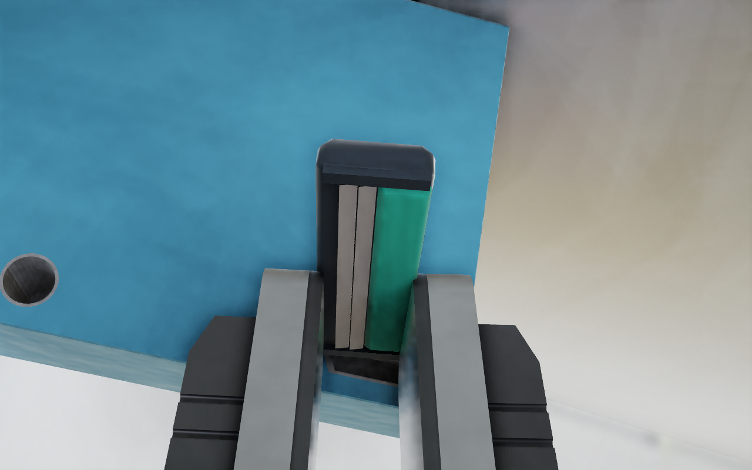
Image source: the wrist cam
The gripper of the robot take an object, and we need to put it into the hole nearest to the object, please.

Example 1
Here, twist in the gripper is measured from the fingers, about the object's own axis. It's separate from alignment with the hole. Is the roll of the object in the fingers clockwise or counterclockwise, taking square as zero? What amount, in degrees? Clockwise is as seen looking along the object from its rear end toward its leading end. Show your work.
Across its leading end, its midline runs from [318, 339] to [404, 345]
Square in the fingers, that would run from [318, 340] to [404, 343]
So it's rolled about 3° clockwise
=> 3° clockwise
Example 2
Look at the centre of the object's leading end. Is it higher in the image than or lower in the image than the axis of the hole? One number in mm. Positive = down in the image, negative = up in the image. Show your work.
Leading end at [361, 342], hole at [379, 356]
Gap along the axis ≈ 5.0 mm
Pushed straight in, it lands at [355, 350]
Its miss has a component of 4.0 px up in the image
Scale that way ≈ 7.24 px/mm
Offset = 4.0 / 7.24 = 0.6 mm
=> -0.6
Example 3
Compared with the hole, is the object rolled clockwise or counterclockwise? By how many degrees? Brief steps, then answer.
Across its leading end, its midline runs from [318, 339] to [404, 345]
Matched to the hole, that would run from [319, 335] to [403, 348]
So it's rolled about 5° counterclockwise
=> 5° counterclockwise
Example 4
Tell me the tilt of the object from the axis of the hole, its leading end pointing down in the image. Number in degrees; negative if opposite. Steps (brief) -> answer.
Leading end at [361, 342]
30 mm back along its center line: [372, 209]
If it were straight, that would be at [412, 269]
The difference has a component of 61.4 px up in the image
At about 9.34 px/mm, that's 61.4 / 9.34 = 6.6 mm
Its rear end leans asin(6.6 / 30) = 13° that way, so its leading end points down in the image
=> 13
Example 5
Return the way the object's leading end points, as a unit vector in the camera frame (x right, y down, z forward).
[-0.05, 0.55, 0.83]
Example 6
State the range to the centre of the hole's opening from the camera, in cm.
11.9 cm
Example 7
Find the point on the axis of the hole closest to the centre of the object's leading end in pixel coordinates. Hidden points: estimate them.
[386, 347]
